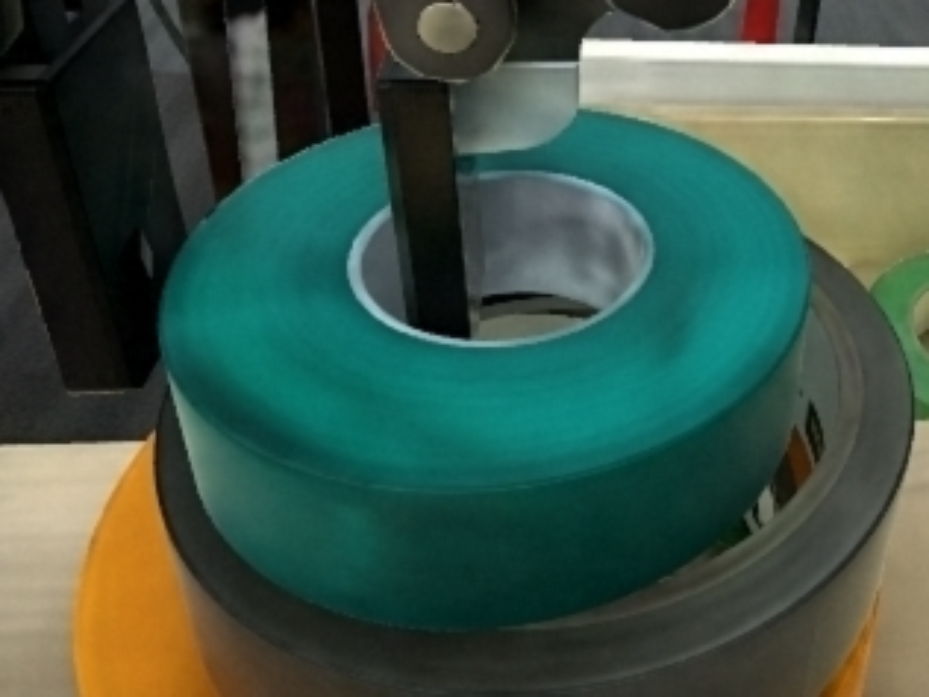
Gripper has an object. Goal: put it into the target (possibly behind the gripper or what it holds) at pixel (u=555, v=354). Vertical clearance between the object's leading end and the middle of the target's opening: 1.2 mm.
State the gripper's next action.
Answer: Shift the object 5.6 mm right and 4.4 mm away from the camera. Then push it straight in.
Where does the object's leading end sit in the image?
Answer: x=511, y=374
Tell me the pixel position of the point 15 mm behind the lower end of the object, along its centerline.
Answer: x=507, y=280
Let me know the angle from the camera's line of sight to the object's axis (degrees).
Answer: 47.7°
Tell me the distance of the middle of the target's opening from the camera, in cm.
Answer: 14.3 cm
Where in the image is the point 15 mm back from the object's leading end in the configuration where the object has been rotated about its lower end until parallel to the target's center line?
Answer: x=508, y=279
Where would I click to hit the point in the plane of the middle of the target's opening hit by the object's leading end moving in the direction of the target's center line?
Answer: x=512, y=380
